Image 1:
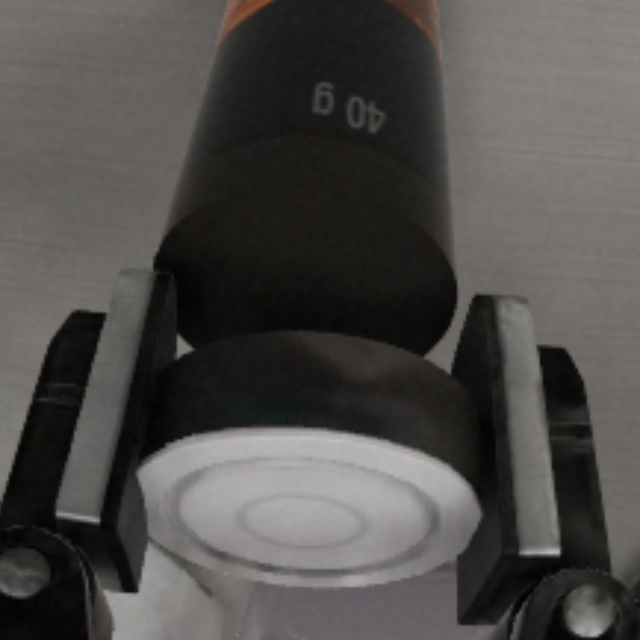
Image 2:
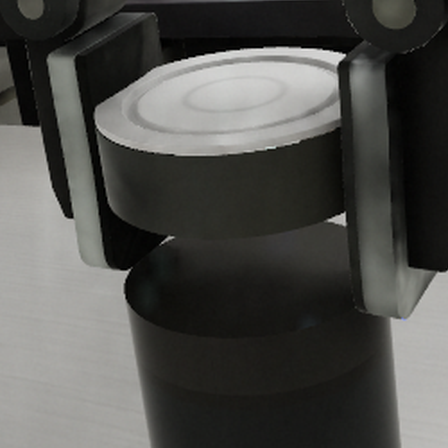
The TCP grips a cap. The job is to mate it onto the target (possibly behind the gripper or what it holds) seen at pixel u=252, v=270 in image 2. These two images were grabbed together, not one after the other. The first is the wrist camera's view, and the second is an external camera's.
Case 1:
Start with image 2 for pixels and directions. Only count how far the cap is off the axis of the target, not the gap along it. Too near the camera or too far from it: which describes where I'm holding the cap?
Too near the camera.
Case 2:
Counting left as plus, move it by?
0.7 mm
